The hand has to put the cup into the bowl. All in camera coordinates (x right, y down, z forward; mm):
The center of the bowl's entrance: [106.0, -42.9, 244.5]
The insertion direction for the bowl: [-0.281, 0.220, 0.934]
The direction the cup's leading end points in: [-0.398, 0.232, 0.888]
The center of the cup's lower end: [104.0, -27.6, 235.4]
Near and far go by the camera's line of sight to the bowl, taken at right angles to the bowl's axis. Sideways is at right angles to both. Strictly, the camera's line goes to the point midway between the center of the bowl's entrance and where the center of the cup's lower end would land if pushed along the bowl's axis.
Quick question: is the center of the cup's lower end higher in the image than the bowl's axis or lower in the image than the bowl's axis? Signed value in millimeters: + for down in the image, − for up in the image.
13

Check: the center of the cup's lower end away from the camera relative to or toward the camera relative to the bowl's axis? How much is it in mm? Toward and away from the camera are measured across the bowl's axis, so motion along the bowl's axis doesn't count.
11 mm toward

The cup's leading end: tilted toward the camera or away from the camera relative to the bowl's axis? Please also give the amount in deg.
6.8 deg toward
